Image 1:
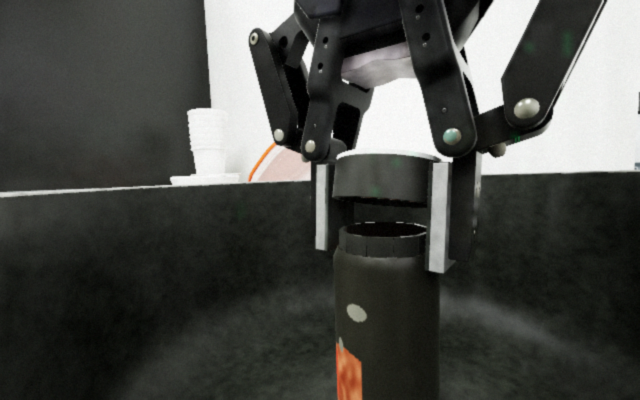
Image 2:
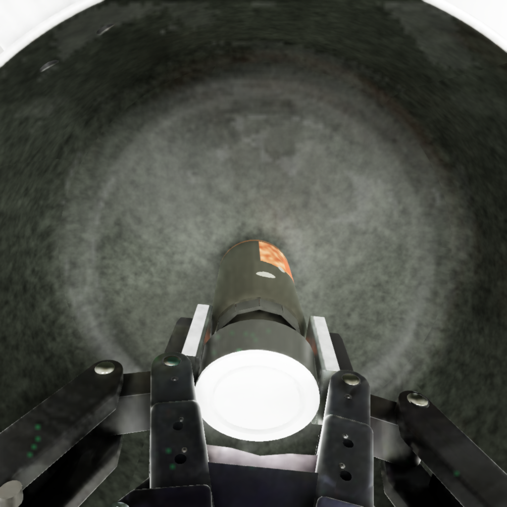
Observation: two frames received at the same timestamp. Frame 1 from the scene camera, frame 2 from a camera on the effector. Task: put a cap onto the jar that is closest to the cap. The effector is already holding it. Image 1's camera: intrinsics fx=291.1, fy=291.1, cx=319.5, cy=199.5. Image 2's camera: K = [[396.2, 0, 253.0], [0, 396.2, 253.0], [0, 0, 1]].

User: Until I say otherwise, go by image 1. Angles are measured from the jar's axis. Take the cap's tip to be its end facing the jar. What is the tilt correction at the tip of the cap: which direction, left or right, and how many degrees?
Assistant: Right, 6°
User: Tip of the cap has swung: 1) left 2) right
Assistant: 1
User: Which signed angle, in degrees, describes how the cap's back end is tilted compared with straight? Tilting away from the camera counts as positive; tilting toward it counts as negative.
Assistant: +9°
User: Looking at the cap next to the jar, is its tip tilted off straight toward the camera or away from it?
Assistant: Its tip is tilted off toward the camera.
